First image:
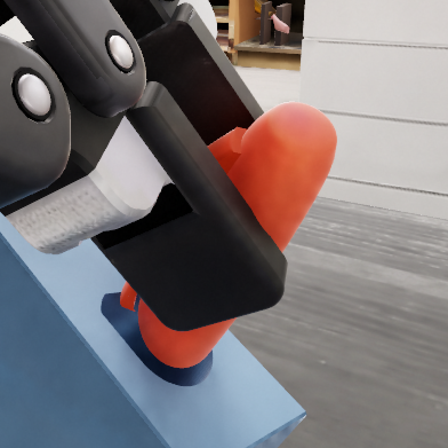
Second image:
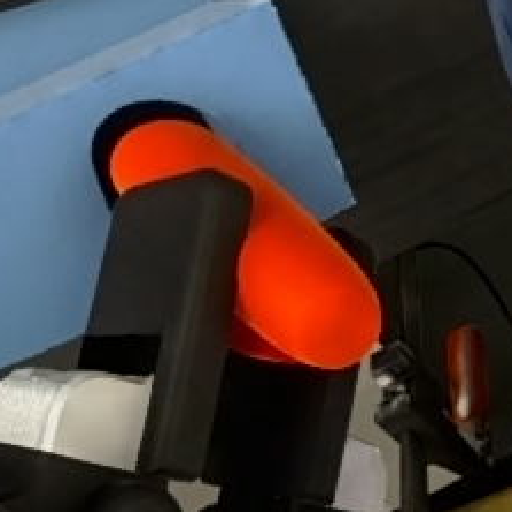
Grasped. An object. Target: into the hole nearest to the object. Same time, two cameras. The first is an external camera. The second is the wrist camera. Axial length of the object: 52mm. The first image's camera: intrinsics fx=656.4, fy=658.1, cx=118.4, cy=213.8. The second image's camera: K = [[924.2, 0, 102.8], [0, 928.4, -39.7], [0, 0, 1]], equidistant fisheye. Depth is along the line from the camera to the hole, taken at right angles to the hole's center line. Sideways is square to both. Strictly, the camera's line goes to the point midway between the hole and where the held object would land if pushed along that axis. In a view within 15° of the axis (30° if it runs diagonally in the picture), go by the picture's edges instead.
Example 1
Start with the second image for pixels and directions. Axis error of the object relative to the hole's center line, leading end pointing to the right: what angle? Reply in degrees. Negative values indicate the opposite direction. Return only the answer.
-14

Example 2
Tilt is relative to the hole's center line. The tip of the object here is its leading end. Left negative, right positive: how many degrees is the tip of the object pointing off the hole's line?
-14°

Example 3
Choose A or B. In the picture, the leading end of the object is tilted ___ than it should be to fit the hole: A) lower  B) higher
B

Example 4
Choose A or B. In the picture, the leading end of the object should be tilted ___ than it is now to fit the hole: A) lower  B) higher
A

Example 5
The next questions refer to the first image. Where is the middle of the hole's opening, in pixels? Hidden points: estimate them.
[164, 331]

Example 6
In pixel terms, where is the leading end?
[173, 316]

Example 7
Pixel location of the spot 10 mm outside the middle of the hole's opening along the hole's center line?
[188, 295]

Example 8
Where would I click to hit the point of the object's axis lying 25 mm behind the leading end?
[225, 238]

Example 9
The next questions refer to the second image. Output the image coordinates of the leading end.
[171, 173]

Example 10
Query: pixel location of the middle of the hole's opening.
[169, 170]

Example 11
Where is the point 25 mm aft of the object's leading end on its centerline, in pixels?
[241, 241]

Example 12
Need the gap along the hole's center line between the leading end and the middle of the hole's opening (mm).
4 mm

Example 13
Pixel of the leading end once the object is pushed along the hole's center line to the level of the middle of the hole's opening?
[167, 169]

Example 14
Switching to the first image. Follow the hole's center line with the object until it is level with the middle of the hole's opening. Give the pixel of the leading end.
[163, 330]
